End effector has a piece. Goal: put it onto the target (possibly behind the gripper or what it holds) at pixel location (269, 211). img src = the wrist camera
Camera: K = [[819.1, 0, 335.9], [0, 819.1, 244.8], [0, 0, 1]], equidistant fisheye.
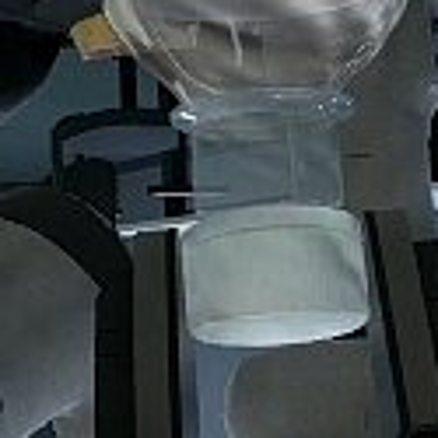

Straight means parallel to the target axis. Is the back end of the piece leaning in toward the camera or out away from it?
toward
